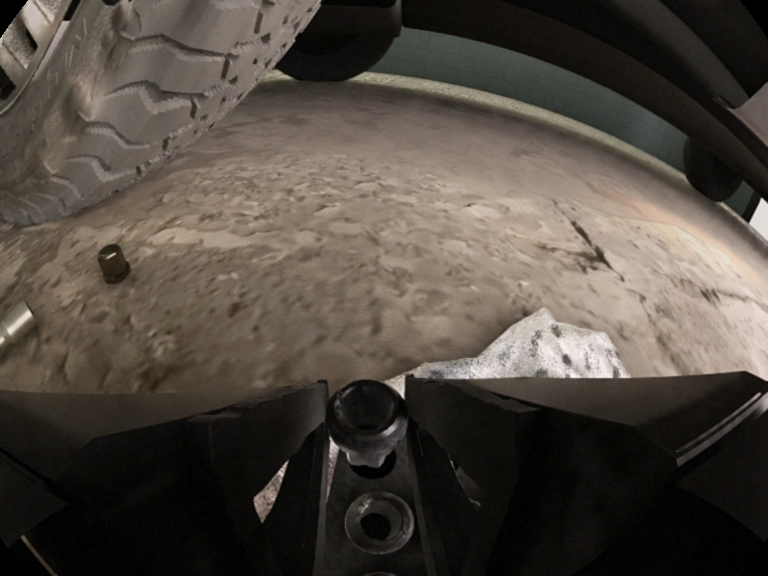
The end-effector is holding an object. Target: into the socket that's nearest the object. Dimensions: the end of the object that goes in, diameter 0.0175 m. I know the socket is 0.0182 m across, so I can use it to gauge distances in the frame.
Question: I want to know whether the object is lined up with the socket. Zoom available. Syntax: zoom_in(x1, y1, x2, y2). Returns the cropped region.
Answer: zoom_in(310, 380, 460, 530)
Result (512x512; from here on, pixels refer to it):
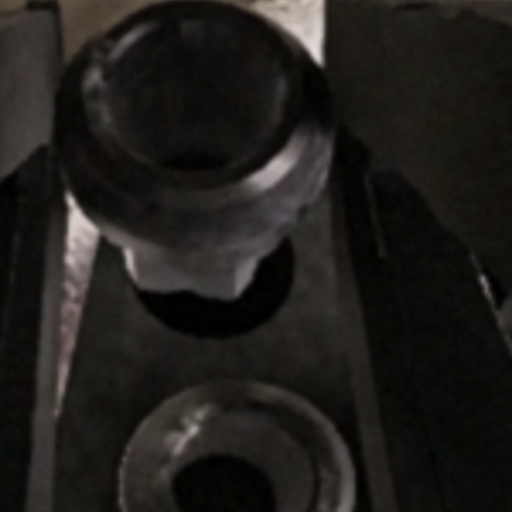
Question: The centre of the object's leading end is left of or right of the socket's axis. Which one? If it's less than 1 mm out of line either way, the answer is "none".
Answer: left
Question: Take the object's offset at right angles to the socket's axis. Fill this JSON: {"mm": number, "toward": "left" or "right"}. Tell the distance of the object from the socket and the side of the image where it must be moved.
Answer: {"mm": 2.5, "toward": "right"}
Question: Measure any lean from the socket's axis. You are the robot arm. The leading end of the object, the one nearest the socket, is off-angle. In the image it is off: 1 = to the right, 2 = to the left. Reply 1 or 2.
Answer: 1
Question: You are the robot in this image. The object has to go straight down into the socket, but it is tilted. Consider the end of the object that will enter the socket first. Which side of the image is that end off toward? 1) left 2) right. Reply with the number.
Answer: 2
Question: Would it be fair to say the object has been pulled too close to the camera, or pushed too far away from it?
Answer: pulled
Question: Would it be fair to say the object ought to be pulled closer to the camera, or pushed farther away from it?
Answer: pushed
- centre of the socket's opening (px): x=211, y=261
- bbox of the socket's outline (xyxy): [128, 187, 295, 338]
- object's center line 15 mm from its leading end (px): x=194, y=161
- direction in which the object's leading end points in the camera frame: [-0.04, 0.75, 0.66]
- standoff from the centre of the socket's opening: 18.9 mm
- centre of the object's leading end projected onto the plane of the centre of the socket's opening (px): x=183, y=279
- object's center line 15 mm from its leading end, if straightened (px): x=209, y=160
